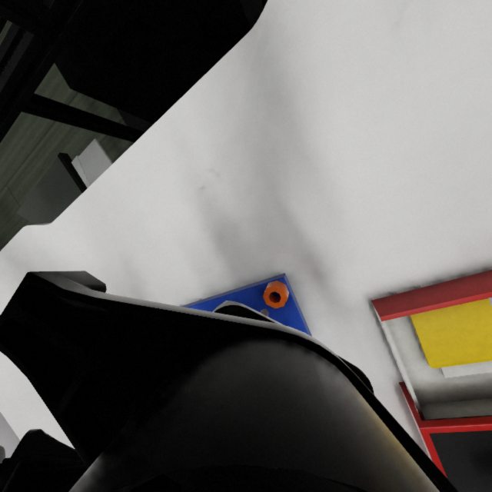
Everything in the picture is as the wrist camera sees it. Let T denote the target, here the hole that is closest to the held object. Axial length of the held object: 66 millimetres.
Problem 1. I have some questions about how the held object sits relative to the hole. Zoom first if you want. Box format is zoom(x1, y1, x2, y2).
zoom(230, 250, 330, 350)
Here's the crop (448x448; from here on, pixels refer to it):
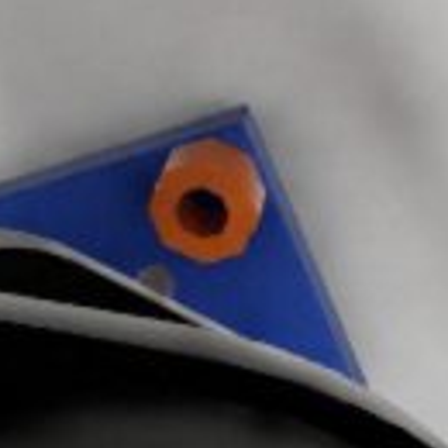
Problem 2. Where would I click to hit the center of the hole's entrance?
[201, 213]
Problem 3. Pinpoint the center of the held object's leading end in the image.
[158, 272]
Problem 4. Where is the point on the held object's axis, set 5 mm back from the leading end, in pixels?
[153, 286]
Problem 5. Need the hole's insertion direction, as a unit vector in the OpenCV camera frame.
[0.29, -0.23, 0.93]
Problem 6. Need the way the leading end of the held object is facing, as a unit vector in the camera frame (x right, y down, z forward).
[0.24, -0.24, 0.94]
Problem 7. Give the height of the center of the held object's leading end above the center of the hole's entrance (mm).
10.8 mm
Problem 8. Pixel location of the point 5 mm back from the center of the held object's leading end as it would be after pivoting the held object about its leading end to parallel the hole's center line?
[152, 286]
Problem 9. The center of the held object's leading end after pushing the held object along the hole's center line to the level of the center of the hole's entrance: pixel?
[169, 244]
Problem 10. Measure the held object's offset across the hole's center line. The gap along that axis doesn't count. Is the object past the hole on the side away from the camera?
Yes
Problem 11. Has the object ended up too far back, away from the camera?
Yes
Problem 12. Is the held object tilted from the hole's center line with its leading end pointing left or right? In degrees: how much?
Unclear from this view: probably between 10° left and 18° right. A closer look or another angle would help.
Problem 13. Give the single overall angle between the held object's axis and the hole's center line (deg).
3°
